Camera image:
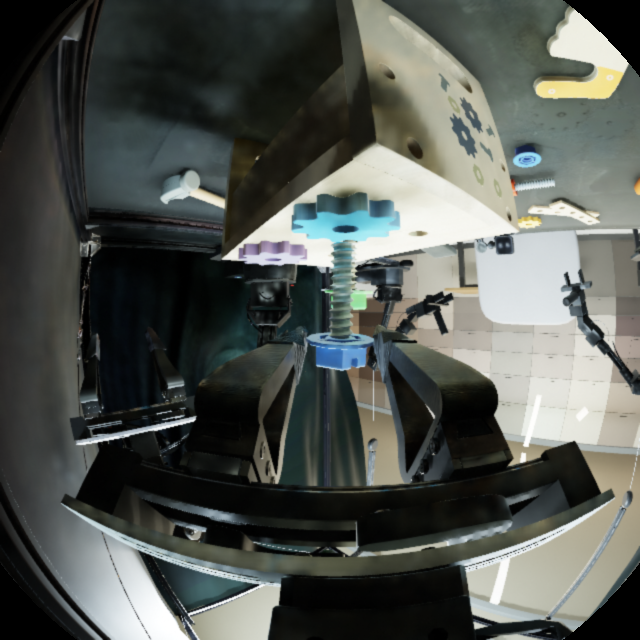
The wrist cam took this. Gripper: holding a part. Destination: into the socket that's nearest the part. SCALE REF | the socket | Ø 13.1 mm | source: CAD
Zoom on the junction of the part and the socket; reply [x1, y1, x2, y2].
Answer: [260, 190, 400, 330]
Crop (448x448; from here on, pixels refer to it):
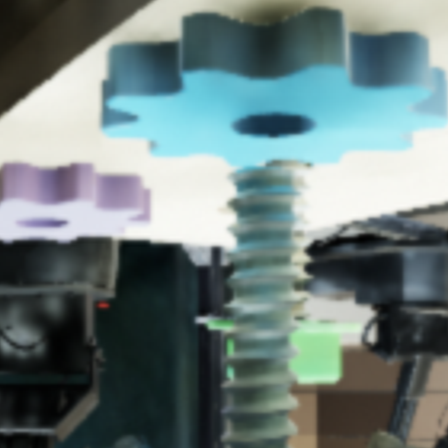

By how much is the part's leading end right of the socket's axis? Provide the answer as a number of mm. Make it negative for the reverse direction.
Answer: -2.0

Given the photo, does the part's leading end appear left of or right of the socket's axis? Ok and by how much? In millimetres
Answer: 2.0 mm left

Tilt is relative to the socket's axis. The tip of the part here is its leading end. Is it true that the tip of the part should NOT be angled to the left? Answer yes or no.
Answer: no

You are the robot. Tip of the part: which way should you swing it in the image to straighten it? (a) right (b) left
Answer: b

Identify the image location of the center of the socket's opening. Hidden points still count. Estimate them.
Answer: (273, 126)

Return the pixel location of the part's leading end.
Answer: (262, 169)

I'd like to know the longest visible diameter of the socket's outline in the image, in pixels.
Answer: 86

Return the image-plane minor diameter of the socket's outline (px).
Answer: 24

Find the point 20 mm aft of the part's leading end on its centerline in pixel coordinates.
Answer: (259, 299)

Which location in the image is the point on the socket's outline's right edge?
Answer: (317, 125)

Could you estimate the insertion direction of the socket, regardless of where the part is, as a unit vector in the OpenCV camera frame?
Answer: [-0.01, -1.00, -0.03]

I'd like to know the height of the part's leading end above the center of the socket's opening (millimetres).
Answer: 6.9

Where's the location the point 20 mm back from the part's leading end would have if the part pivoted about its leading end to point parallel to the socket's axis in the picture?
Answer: (264, 299)

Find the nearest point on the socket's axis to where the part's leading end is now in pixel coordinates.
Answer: (275, 169)

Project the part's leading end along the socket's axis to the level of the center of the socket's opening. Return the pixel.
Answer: (261, 126)
